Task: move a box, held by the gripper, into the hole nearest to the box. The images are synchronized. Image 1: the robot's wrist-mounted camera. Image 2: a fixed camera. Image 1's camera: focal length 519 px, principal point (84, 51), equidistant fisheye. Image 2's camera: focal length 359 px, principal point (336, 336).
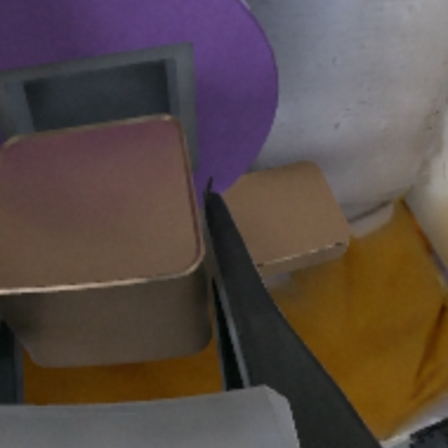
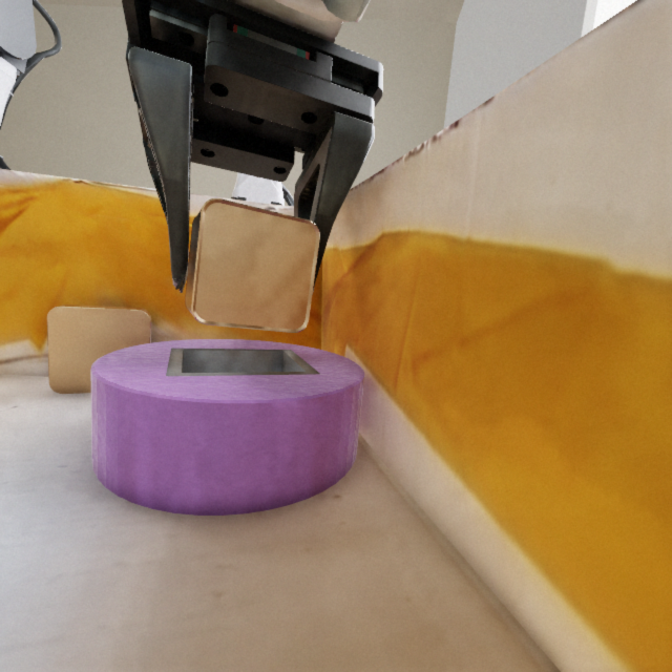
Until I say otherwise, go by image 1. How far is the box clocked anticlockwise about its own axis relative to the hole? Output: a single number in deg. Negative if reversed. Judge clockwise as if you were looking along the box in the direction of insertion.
3.5
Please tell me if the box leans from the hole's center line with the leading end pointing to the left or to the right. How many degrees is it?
3.7° right
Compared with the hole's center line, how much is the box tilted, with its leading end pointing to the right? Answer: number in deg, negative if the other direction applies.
3.7
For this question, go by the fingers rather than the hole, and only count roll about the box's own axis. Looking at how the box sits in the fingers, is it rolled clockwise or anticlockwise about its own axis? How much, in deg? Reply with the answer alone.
4.5° anticlockwise
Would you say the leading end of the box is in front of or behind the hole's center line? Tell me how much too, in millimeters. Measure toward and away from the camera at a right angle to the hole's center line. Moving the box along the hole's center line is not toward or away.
4.0 mm behind
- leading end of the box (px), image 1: (103, 176)
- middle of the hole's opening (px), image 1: (99, 128)
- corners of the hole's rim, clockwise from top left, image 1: (1, 83), (177, 57), (183, 164), (34, 186)
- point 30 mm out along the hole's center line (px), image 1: (107, 207)
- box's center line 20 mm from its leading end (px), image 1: (103, 235)
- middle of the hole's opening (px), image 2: (241, 360)
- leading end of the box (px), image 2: (242, 324)
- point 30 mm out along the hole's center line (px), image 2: (244, 290)
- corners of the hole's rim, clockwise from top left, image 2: (182, 350), (283, 351), (307, 371), (180, 373)
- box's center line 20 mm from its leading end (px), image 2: (248, 278)
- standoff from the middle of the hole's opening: 15.3 mm
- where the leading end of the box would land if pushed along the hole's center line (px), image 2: (241, 358)
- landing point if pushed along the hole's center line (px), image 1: (99, 138)
